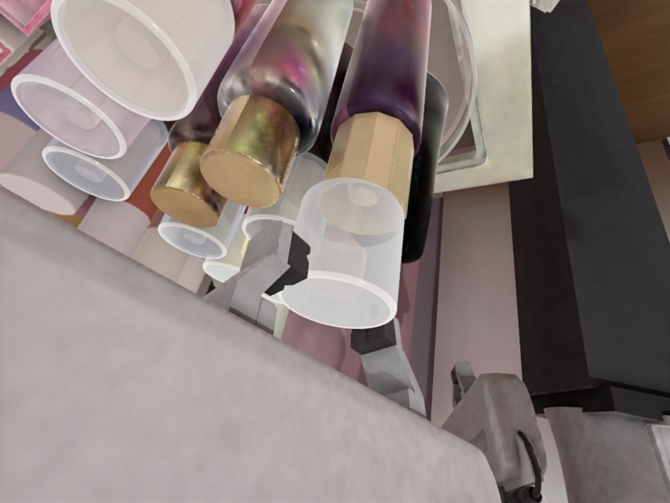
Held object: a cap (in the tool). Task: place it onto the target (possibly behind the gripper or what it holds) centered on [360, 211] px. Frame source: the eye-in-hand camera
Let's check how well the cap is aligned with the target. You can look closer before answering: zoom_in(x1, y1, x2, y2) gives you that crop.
zoom_in(240, 110, 480, 350)
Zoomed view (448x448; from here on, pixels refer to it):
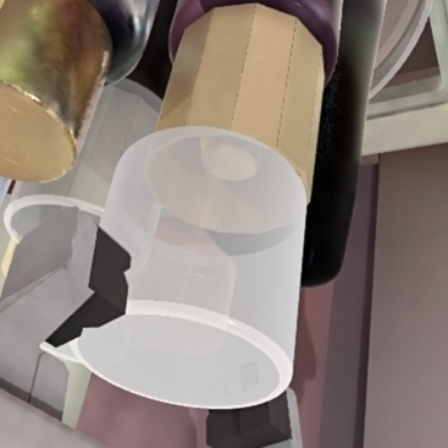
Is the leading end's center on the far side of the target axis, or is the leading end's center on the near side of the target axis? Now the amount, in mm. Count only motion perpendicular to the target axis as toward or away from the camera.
far side, 0.3 mm
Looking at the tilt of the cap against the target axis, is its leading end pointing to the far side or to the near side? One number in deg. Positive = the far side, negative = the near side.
4.9
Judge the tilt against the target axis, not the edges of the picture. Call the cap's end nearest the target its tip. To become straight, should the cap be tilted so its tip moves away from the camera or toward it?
It should be tilted so its tip moves toward the camera.
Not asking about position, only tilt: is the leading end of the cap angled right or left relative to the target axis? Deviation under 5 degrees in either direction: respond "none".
none
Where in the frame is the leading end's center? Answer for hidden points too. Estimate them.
(208, 198)
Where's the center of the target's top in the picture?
(224, 188)
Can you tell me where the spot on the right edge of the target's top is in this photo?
(308, 205)
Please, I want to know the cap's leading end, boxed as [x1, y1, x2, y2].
[114, 126, 306, 254]
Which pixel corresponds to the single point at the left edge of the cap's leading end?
(114, 180)
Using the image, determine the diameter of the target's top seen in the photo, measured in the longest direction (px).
168 px
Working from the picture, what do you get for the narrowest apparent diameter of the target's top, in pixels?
99 px
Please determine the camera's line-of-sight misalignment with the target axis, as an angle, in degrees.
54.4 degrees
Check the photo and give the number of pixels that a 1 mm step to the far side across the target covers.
2.3
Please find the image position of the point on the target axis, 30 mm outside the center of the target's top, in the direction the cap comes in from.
(203, 292)
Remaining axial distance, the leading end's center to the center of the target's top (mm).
3.8 mm
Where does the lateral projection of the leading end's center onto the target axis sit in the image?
(222, 200)
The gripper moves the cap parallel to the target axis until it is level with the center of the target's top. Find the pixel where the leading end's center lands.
(210, 186)
